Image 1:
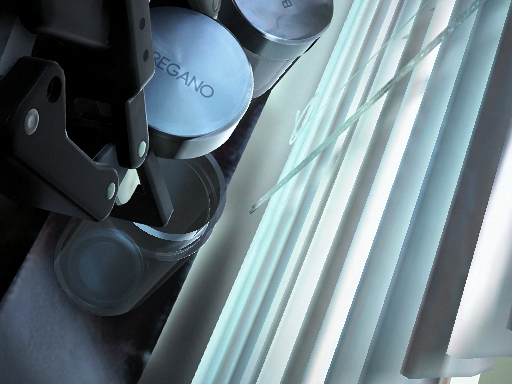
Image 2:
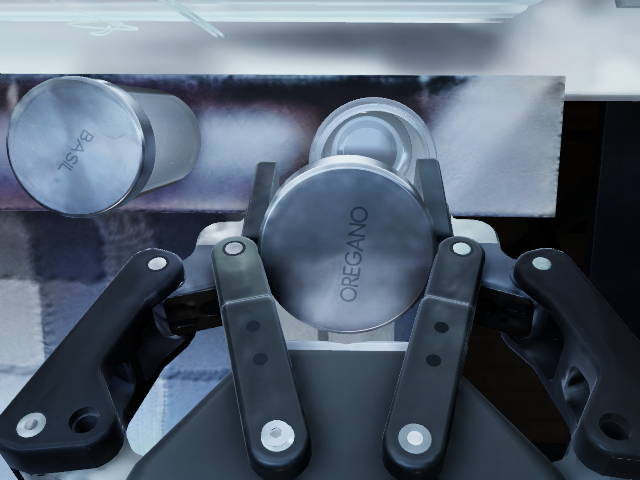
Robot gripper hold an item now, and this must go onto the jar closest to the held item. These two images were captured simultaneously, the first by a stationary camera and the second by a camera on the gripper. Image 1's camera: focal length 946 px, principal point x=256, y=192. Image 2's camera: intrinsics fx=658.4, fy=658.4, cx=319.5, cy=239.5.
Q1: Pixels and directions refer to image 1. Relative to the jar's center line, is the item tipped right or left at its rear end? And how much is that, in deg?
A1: left, 4.8°
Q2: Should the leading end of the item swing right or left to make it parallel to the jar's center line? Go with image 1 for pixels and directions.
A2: left
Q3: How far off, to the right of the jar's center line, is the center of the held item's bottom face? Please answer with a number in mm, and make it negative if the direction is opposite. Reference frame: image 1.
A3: -12.0
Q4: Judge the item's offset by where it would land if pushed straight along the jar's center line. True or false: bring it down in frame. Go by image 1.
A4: True
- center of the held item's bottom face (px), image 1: x=169, y=92
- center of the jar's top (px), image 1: x=171, y=184
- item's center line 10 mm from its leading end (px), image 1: x=176, y=75
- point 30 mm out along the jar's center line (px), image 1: x=202, y=146
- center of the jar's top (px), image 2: x=374, y=166
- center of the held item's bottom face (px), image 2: x=346, y=237
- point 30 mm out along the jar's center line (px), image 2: x=379, y=175
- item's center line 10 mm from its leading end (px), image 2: x=347, y=248
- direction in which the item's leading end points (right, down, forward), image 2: [0.03, -0.28, 0.96]
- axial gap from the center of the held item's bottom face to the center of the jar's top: 33.9 mm
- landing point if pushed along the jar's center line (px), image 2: x=346, y=217
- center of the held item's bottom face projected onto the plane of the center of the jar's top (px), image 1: x=137, y=140
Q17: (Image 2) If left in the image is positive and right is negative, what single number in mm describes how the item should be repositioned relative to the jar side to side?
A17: -8.4 mm
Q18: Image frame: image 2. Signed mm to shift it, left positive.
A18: -8.4 mm
